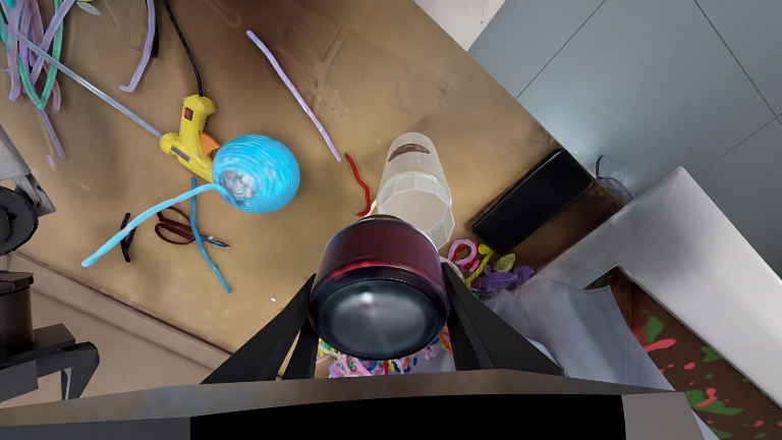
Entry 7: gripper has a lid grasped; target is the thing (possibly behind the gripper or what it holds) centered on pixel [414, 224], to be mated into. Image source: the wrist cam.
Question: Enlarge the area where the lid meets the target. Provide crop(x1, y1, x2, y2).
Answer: crop(280, 140, 510, 370)
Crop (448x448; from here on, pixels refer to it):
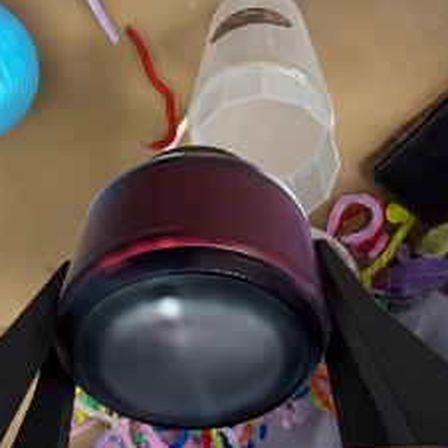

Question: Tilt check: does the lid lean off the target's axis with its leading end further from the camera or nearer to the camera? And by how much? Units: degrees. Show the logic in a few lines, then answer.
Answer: If it were straight, the lid would be seen about 33° from end-on
It's seen about 36° from end-on
Its rear end leans 36 - 33 = 3° further from the camera, so its leading end points nearer to the camera
=> nearer, 3°

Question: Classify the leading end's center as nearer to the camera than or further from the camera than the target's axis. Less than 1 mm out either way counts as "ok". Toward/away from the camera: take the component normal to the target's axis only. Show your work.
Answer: Leading end at (197, 199), target at (262, 166)
Gap along the axis ≈ 32.5 mm
Pushed straight in, it lands at (205, 156)
Its miss has a component of 6.7 px nearer to the camera
Scale that way ≈ 2.18 px/mm
Offset = 6.7 / 2.18 = 3.1 mm
=> nearer

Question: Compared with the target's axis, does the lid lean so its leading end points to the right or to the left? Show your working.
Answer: Leading end at (197, 199)
50 mm back along its center line: (193, 310)
If it were straight, that would be at (181, 302)
The difference has a component of 12.9 px to the right
At about 3.77 px/mm, that's 12.9 / 3.77 = 3.4 mm
Its rear end leans asin(3.4 / 50) = 4° that way, so its leading end points to the left
=> left

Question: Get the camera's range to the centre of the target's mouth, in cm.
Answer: 21.3 cm

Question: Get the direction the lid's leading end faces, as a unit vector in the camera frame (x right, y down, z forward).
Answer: [-0.01, -0.52, 0.86]

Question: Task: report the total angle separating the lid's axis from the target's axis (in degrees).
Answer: 5°
